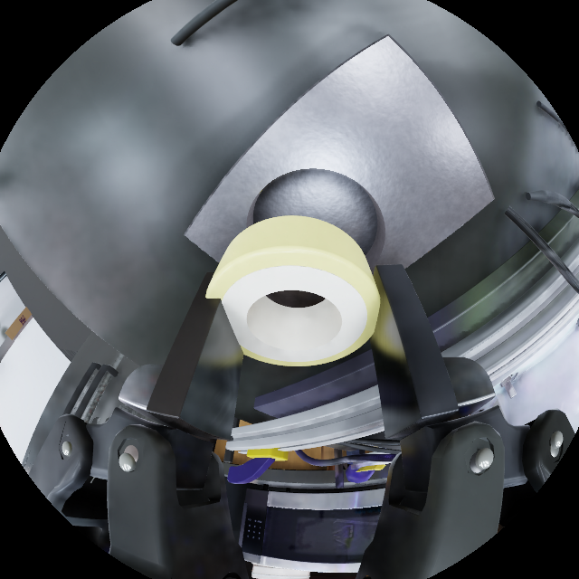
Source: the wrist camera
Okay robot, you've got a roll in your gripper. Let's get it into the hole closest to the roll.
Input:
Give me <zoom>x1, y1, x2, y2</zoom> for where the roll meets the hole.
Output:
<zoom>150, 120, 460, 430</zoom>
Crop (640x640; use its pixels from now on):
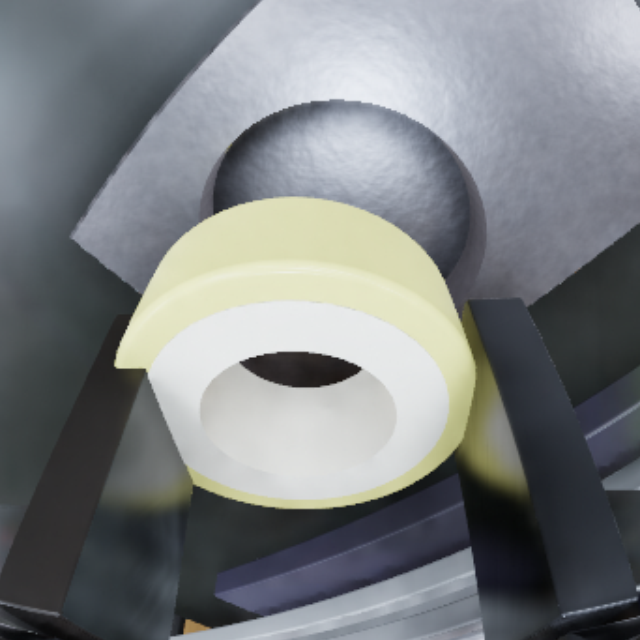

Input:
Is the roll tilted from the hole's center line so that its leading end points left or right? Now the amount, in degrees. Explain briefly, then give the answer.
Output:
Leading end at (302, 332)
10 mm back along its center line: (303, 382)
If it were straight, that would be at (298, 380)
The difference has a component of 5.8 px right
At about 8.23 px/mm, that's 5.8 / 8.23 = 0.7 mm
Its back end leans asin(0.7 / 10) = 4° that way, so its leading end points left
So: 4° left

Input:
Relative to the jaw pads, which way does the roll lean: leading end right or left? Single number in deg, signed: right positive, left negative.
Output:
-3

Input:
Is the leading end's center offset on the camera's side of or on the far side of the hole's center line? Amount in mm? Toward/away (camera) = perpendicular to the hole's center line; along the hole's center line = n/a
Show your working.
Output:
Leading end at (302, 332), hole at (345, 239)
Gap along the axis ≈ 12.8 mm
Pushed straight in, it lands at (306, 287)
Its miss has a component of 49.2 px away from the camera
Scale that way ≈ 5.69 px/mm
Offset = 49.2 / 5.69 = 8.6 mm
So: 8.6 mm to the far side

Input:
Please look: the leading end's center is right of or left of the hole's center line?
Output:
Left

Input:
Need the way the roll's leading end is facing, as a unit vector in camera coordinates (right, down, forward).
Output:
[0.01, -0.63, 0.77]

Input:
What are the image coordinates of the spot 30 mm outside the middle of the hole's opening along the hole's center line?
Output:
(353, 362)

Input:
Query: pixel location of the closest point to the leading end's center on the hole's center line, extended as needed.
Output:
(348, 278)
